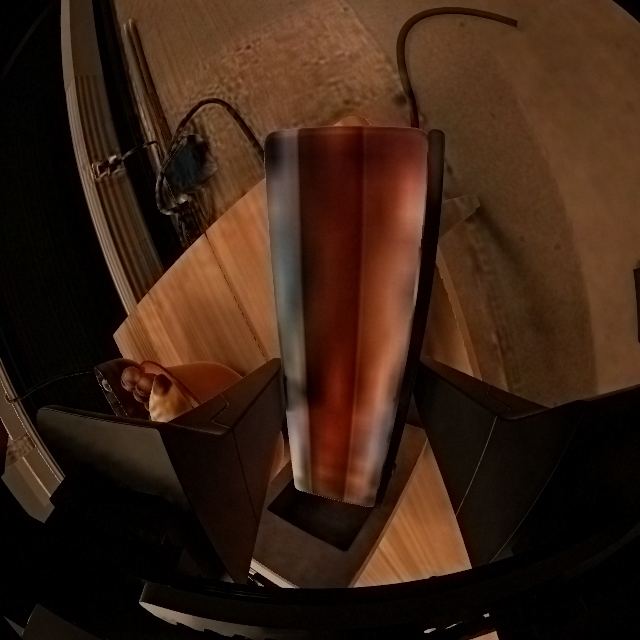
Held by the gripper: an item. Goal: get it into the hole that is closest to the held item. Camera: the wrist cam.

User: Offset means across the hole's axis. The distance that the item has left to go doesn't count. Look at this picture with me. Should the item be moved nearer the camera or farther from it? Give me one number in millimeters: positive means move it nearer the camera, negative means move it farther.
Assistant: +13 mm
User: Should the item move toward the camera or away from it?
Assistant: toward
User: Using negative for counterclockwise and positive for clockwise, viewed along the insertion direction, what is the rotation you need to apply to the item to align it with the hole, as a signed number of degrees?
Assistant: +14°
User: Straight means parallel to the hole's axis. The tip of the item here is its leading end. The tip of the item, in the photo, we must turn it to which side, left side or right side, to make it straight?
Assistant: right
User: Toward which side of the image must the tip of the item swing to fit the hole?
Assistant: Right
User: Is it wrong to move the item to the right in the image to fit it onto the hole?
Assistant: Yes
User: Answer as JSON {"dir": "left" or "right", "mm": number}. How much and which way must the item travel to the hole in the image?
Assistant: {"dir": "left", "mm": 7}
